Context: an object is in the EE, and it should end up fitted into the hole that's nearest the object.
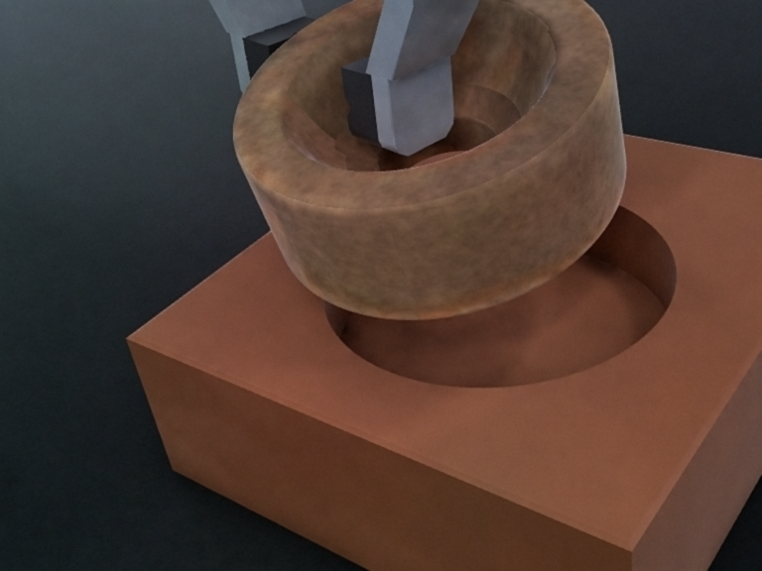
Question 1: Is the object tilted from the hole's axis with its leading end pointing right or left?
Right
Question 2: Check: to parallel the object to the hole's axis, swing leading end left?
Yes
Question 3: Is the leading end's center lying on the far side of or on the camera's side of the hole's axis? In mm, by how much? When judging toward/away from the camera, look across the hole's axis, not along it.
Far side, 5.8 mm
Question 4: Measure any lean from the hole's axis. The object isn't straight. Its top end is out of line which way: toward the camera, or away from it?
toward
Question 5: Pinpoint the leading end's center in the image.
(447,190)
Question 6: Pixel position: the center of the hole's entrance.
(495,272)
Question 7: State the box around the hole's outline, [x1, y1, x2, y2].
[324, 185, 675, 387]
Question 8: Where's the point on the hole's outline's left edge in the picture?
(323,290)
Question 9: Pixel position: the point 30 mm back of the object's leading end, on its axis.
(415,80)
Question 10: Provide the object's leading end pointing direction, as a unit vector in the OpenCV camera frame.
[0.26, 0.68, 0.69]
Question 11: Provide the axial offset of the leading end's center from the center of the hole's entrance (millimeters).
19.3 mm
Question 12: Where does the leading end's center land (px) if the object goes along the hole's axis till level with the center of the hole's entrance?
(455,262)
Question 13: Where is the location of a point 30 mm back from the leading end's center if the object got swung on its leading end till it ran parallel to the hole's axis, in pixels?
(432,64)
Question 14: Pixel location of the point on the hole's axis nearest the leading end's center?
(488,199)
